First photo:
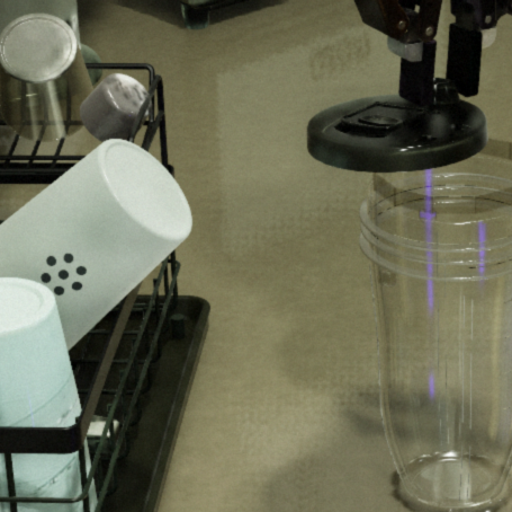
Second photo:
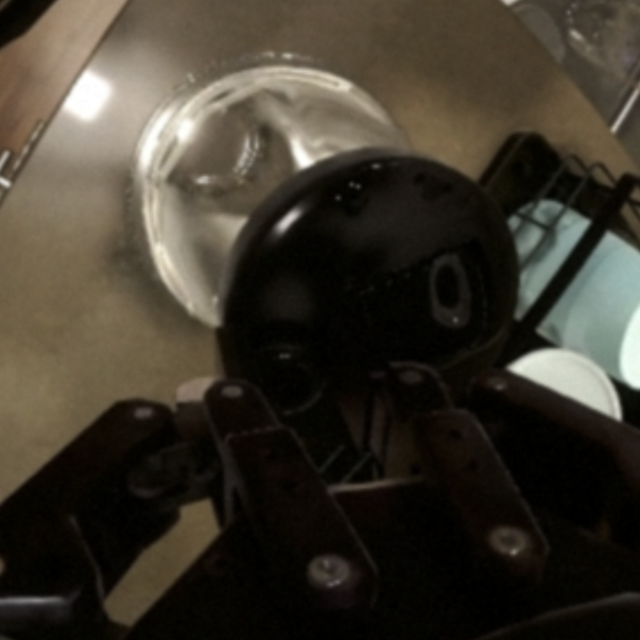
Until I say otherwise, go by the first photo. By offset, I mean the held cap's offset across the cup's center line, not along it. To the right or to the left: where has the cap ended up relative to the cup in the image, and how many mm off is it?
To the left, 30.3 mm
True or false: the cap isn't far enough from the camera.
False
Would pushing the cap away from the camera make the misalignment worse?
Yes
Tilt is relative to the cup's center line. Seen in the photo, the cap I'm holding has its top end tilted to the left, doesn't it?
Yes
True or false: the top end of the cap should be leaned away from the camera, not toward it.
False
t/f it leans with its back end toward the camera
false
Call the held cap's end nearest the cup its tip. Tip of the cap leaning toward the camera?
Yes
